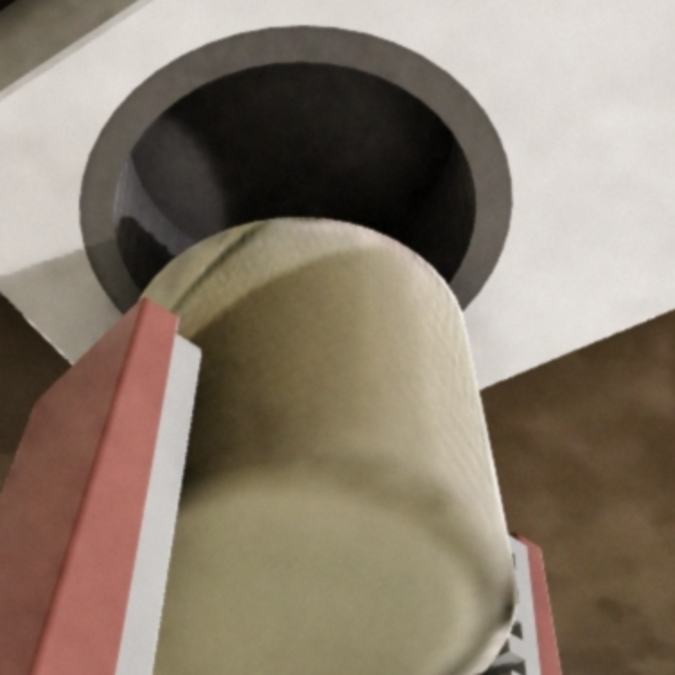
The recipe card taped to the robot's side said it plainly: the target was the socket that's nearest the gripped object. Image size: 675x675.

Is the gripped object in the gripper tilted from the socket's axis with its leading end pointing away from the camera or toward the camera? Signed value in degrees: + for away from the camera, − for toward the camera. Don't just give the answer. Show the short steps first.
If it were straight, the gripped object would be seen about 43° from end-on
It's seen about 39° from end-on
Its rear end leans 43 - 39 = 4° toward the camera, so its leading end points away from the camera
Final answer: +4
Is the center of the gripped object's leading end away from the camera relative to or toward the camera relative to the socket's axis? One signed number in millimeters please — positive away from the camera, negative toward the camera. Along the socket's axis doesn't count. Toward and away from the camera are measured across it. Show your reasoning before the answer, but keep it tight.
Leading end at [294, 354], socket at [292, 226]
Gap along the axis ≈ 5.6 mm
Pushed straight in, it lands at [293, 321]
Its miss has a component of 95.1 px away from the camera
Scale that way ≈ 7.02 px/mm
Offset = 95.1 / 7.02 = 13.5 mm
Final answer: +13.5
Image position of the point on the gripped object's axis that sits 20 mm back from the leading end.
[296, 480]
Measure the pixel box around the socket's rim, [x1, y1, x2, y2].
[113, 61, 475, 358]
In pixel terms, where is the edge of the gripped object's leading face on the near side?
[289, 209]
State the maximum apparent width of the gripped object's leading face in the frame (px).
339
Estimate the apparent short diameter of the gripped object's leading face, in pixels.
262
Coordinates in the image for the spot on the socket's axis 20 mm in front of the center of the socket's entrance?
[296, 351]
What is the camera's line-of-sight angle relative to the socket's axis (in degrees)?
36
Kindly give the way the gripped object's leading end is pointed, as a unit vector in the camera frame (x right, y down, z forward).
[0.06, -0.66, 0.75]
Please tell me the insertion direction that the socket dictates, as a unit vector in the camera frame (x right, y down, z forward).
[0.05, -0.71, 0.71]
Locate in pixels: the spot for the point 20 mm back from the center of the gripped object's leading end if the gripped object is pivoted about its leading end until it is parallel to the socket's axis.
[298, 488]
